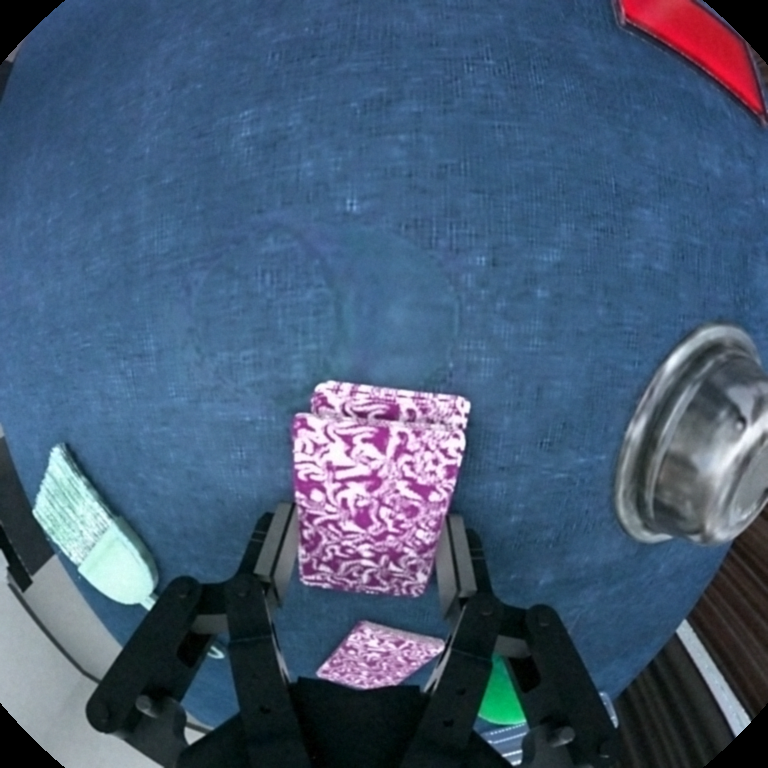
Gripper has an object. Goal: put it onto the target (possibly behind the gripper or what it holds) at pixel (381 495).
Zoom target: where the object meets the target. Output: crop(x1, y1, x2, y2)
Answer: crop(230, 380, 600, 750)
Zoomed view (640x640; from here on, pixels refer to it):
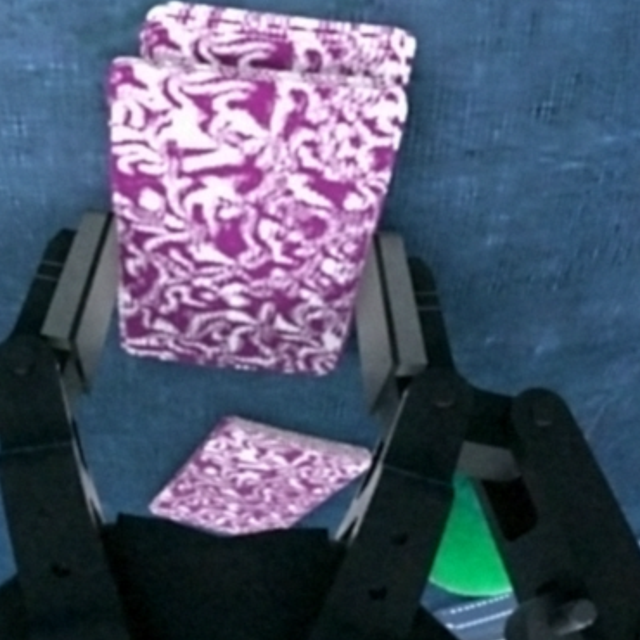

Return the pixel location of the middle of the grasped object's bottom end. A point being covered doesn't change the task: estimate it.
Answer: (240, 239)

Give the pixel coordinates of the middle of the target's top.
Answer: (262, 200)

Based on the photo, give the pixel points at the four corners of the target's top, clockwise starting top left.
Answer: (149, 12), (411, 37), (348, 331), (149, 312)

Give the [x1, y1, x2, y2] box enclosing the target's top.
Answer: [149, 12, 411, 331]

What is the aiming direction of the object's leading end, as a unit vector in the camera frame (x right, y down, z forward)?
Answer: [0.03, -0.31, 0.95]

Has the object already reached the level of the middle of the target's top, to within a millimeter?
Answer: No

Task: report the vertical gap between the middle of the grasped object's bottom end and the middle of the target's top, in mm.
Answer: 11.2

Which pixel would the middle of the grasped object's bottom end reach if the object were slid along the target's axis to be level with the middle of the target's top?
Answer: (244, 211)

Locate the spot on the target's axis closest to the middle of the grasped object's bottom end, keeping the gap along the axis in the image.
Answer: (260, 227)

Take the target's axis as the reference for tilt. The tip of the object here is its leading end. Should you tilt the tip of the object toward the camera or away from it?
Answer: away

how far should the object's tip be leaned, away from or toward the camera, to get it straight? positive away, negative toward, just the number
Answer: +2°

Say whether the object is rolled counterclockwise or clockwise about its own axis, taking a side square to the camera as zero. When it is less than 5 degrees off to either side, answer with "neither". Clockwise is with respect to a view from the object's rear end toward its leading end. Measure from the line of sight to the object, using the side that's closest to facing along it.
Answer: neither

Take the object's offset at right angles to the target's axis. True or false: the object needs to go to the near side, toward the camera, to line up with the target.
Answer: True

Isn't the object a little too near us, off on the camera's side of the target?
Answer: No

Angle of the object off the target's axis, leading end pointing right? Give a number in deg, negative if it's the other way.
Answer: -1

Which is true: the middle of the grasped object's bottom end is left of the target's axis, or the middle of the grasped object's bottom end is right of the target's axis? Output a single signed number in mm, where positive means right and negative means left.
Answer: -4.2

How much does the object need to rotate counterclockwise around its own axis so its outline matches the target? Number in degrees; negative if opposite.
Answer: -1
